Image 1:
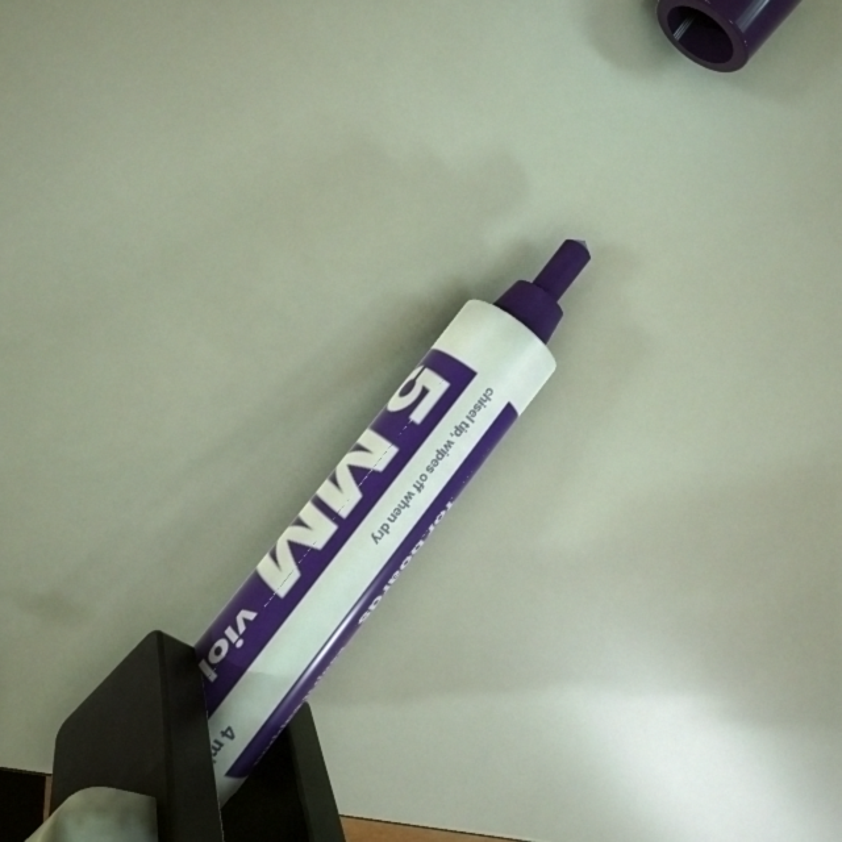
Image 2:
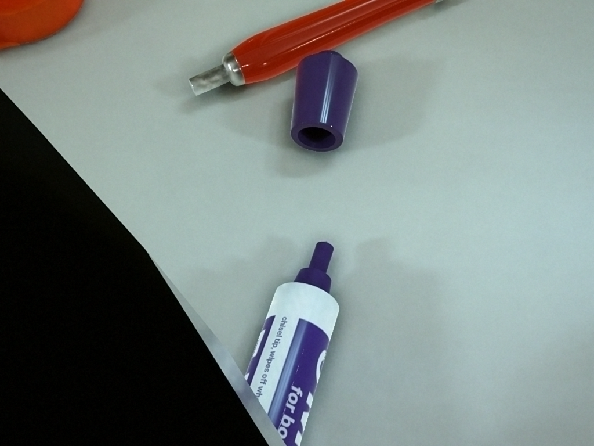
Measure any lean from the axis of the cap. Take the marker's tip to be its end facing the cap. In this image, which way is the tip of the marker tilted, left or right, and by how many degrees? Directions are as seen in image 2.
Right, 8 degrees

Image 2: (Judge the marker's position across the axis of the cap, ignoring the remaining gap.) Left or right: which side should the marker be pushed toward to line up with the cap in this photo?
left

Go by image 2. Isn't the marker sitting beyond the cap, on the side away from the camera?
Yes

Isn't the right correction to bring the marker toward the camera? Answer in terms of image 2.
Yes

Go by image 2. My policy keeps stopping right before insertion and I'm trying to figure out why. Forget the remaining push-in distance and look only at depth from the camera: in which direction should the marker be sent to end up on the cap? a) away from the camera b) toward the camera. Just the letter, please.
b

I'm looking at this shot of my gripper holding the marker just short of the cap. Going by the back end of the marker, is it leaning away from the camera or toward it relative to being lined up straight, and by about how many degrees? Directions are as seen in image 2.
Toward the camera, 9°
